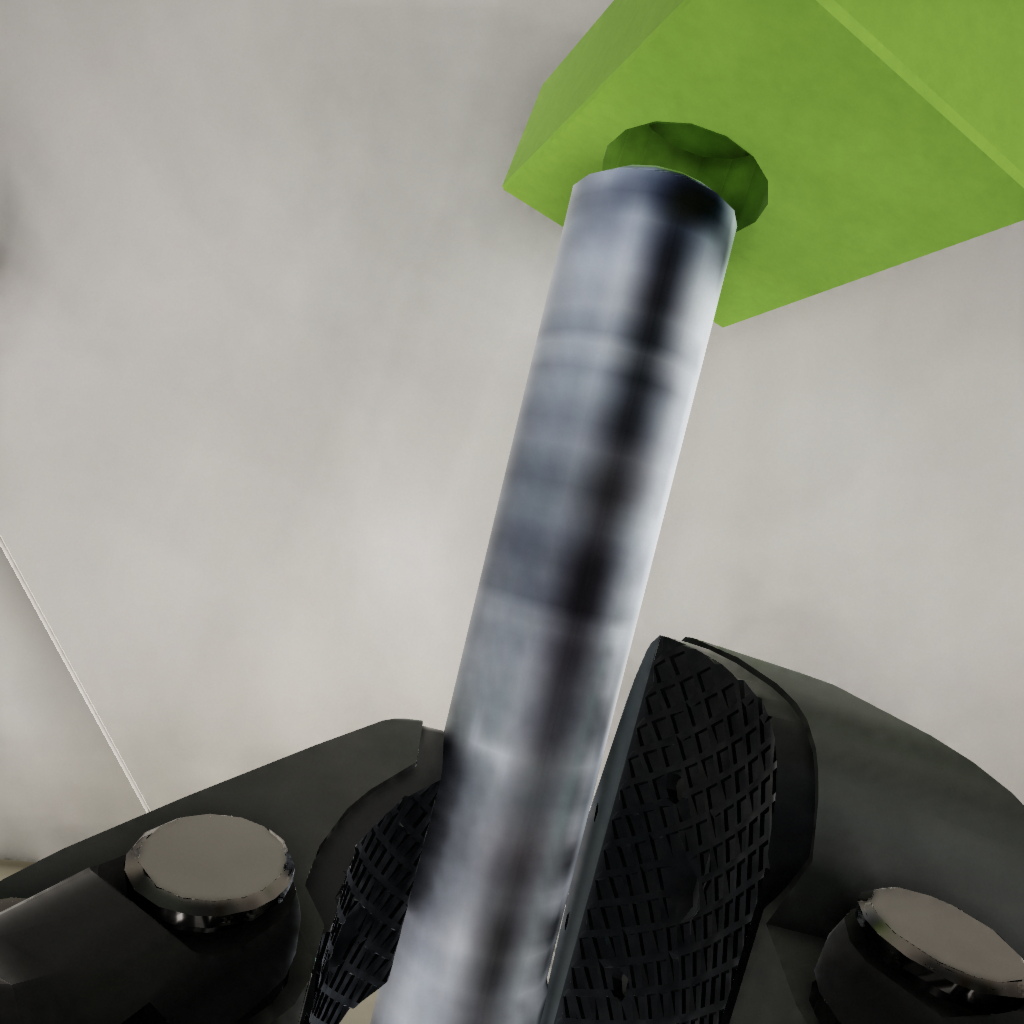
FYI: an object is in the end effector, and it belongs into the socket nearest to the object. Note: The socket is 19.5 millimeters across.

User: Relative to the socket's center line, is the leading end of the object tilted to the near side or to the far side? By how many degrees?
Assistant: 9.1° to the near side
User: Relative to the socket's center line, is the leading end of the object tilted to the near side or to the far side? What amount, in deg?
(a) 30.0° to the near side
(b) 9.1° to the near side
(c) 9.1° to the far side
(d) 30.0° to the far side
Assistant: b
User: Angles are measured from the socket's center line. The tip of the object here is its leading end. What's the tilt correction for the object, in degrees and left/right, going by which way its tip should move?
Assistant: 5.7° right
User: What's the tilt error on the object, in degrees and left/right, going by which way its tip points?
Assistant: 5.7° left
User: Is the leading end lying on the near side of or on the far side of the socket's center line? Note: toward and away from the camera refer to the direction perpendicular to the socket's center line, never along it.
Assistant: near side
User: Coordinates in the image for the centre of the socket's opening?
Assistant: (682, 184)
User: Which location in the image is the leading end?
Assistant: (656, 195)
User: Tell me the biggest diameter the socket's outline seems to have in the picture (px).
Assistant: 169
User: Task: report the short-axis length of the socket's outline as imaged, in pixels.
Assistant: 108
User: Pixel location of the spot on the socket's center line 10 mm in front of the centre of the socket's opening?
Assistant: (656, 259)
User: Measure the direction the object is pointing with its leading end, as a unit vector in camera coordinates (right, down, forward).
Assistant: [0.24, -0.97, 0.02]
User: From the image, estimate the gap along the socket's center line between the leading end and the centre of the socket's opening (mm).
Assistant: 3.5
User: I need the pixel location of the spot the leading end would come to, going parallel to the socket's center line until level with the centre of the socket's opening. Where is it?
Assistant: (665, 169)
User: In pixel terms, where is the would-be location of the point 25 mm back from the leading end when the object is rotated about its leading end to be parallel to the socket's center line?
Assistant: (585, 393)
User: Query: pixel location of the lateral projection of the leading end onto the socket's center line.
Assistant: (673, 210)
